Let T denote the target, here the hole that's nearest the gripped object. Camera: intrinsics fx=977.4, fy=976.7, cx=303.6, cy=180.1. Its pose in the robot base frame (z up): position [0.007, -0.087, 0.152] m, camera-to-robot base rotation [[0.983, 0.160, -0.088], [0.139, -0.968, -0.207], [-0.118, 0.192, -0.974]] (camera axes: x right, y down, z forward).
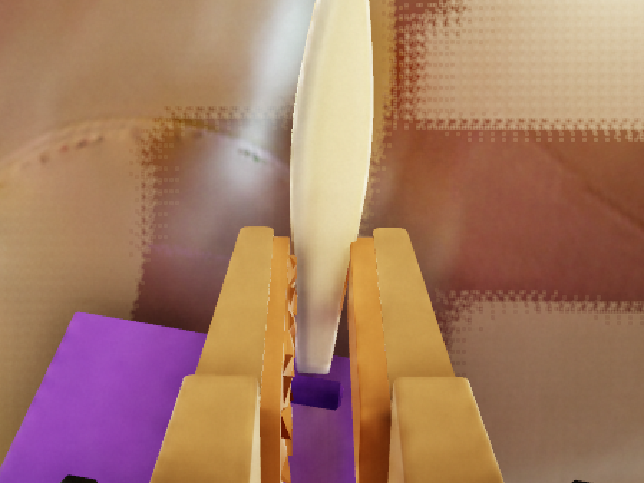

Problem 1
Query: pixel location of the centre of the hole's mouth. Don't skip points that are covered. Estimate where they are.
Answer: (307, 390)
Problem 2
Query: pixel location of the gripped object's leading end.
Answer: (312, 369)
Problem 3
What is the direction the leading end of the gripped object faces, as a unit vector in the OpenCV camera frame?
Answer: [-0.06, 0.87, 0.48]
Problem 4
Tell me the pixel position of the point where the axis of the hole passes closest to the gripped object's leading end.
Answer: (308, 378)
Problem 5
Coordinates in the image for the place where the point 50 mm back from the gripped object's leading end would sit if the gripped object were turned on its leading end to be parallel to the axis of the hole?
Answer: (337, 64)
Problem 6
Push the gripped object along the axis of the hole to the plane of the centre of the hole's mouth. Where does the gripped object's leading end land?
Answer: (311, 381)
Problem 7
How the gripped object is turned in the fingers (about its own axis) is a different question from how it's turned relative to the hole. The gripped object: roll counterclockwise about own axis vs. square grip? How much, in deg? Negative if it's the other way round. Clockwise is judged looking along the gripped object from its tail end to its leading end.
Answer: 0
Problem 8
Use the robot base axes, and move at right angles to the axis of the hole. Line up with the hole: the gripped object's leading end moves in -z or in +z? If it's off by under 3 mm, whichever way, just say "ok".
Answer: ok
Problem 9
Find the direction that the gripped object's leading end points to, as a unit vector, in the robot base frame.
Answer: [0.04, -0.96, -0.29]
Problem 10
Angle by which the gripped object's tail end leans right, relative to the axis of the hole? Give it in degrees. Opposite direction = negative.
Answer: 0
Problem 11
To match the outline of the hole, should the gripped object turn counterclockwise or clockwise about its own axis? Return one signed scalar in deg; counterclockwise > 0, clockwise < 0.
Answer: -9
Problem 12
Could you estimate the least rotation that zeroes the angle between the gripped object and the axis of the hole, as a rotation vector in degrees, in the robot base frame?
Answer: [12, 1, -1]
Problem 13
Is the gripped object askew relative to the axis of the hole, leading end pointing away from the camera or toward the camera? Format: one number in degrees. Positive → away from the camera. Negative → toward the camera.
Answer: -12
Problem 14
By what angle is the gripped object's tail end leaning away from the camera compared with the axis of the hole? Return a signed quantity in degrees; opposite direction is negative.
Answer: 12
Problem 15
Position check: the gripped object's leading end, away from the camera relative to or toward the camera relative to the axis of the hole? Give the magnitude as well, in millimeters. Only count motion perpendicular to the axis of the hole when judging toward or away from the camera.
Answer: Away, 1.6 mm
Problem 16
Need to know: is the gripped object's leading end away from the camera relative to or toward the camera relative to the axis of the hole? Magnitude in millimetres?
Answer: Away, 1.6 mm
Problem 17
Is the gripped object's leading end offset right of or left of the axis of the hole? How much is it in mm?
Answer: Right, 0.5 mm
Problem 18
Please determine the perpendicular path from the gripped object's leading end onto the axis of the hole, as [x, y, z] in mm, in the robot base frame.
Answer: [-0.3, -0.8, 1.4]
